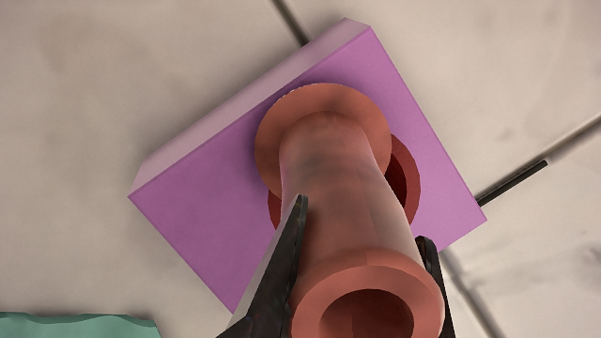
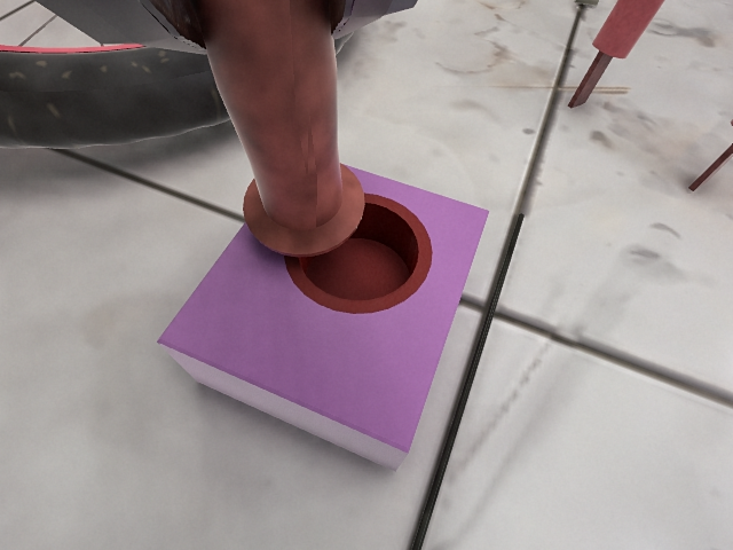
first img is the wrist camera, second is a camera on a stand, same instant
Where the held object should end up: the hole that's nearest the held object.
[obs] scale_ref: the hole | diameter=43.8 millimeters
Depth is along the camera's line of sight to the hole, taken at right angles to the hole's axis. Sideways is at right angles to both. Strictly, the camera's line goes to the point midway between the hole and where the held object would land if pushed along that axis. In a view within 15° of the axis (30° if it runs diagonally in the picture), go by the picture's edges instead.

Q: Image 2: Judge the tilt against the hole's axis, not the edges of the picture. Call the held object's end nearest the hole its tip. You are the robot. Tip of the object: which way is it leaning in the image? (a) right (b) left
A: a
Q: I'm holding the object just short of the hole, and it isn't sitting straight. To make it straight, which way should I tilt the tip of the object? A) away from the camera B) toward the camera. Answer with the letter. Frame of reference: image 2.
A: B
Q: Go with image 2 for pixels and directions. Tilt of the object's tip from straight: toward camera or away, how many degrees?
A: Away, 6°
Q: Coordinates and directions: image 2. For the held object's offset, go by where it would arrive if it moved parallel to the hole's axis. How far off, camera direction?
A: 13.9 mm too far from the camera.
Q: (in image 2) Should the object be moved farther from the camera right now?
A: No
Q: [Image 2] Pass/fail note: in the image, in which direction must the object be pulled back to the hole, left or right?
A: Right
